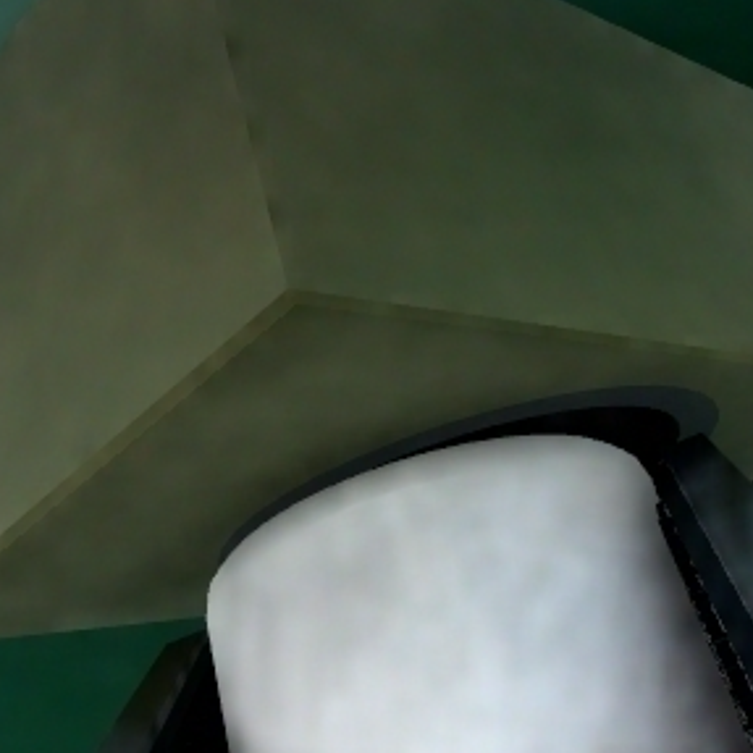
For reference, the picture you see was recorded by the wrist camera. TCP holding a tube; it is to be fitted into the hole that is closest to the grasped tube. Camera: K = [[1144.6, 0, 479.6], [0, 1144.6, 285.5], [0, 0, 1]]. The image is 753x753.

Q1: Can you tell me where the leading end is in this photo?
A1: (429, 529)

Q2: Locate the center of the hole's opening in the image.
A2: (476, 500)

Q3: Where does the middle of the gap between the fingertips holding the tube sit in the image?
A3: (471, 637)

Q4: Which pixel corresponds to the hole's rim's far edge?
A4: (486, 546)

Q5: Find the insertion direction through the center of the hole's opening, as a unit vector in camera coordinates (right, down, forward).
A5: [-0.29, -0.86, 0.42]

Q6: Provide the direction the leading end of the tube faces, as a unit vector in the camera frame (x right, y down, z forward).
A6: [-0.28, -0.83, 0.49]

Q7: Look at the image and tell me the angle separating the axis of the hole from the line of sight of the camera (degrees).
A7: 75.4

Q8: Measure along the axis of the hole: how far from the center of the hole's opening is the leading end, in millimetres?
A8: 4 mm

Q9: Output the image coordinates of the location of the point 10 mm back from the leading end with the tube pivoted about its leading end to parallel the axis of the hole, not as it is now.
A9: (457, 627)

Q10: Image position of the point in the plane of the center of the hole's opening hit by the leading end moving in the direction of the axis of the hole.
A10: (419, 494)

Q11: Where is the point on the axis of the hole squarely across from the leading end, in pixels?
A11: (486, 532)

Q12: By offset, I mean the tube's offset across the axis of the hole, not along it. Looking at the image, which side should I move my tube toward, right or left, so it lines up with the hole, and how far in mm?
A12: Right, 6 mm

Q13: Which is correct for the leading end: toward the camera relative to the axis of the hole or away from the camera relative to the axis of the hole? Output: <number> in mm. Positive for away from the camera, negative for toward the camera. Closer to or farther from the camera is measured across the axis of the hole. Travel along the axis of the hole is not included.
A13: -9

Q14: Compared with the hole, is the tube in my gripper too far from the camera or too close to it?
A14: It's too close to the camera.

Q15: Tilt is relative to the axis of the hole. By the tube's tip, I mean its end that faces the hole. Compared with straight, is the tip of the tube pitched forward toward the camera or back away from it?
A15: The tip is pitched back away from the camera.

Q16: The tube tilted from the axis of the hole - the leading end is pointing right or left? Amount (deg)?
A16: 0.1° right
